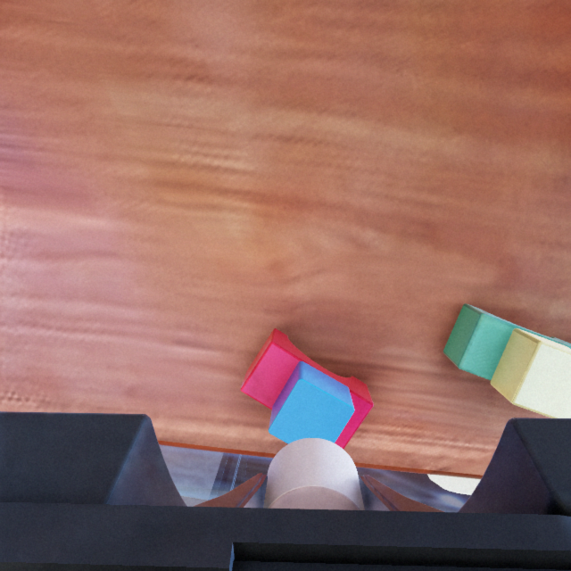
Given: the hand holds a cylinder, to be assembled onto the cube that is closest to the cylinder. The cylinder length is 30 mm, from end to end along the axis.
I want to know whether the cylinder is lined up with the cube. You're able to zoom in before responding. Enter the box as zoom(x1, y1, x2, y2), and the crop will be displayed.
zoom(180, 280, 450, 550)
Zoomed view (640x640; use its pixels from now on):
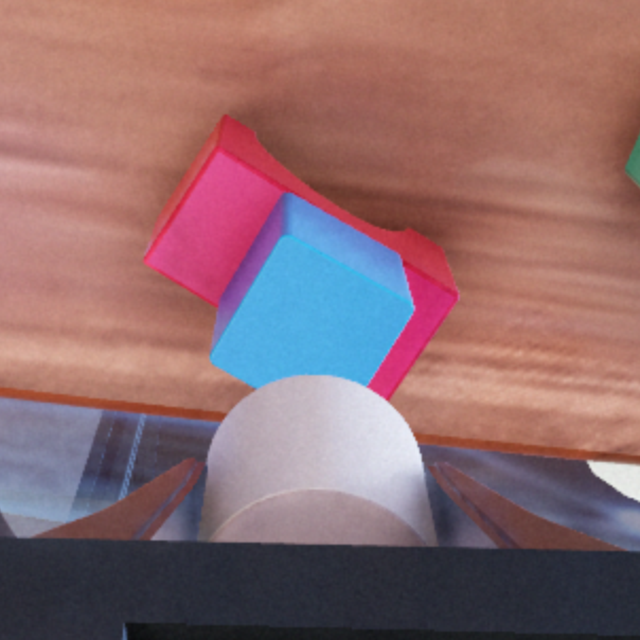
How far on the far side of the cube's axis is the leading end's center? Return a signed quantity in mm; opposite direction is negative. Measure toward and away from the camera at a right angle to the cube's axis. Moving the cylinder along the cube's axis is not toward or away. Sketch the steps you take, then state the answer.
Leading end at (314, 476), cube at (310, 334)
Gap along the axis ≈ 69.7 mm
Pushed straight on, it lands at (307, 287)
Its miss has a component of 46.6 px to the near side
Scale that way ≈ 5.11 px/mm
Offset = 46.6 / 5.11 = 9.1 mm
=> -9.1
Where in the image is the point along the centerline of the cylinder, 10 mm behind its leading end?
(315, 516)
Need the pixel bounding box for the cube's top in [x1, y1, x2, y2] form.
[205, 230, 418, 435]
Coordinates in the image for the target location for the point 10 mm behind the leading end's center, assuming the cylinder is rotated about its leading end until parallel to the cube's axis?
(315, 517)
